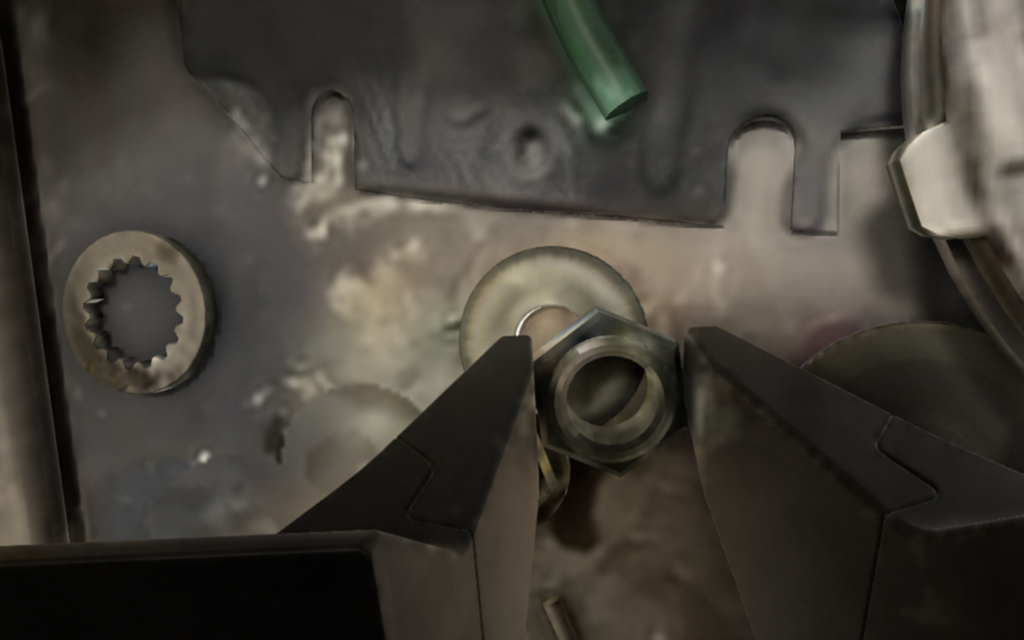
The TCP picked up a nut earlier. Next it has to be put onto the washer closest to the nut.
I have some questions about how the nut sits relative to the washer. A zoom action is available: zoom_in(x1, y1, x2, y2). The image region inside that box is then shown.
zoom_in(400, 20, 1020, 640)
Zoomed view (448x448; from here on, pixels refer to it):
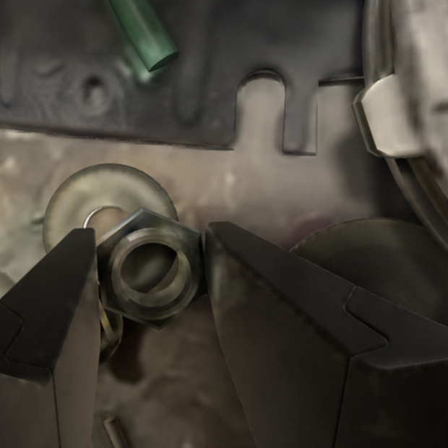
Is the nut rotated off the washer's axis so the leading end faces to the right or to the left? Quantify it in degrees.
Left, 11°
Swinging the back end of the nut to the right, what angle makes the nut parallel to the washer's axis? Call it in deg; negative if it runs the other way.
-11
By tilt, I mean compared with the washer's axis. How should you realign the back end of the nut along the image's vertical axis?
Tilt it up
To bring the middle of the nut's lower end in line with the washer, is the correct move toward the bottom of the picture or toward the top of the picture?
Up
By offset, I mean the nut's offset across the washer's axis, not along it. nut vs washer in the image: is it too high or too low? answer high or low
low
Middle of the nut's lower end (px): (148, 264)
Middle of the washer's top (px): (109, 233)
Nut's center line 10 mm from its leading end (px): (153, 275)
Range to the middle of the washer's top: 12.6 cm
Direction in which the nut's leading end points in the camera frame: [0.03, -0.13, 0.99]
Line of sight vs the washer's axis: 12°
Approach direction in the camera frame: [0.22, -0.07, 0.97]
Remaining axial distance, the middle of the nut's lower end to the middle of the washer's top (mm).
Hard to tell when looking along the axis: probably 0 to 13 mm. A look from the side would settle it.
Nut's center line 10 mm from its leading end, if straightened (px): (142, 271)
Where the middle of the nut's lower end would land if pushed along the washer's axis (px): (151, 260)
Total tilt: 12°
